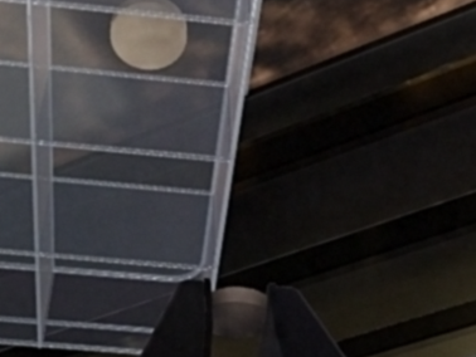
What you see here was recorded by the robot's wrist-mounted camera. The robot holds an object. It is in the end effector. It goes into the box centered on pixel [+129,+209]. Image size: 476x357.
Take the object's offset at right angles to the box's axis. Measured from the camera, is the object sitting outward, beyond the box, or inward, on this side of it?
Outward
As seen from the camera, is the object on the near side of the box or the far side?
far
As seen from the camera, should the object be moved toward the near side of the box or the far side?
near
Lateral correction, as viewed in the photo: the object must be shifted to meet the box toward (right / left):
Left
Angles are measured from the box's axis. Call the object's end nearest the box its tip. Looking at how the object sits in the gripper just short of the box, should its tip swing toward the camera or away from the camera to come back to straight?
Its tip should swing 13° away from the camera.
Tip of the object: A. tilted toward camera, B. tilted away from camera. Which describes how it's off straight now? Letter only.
A
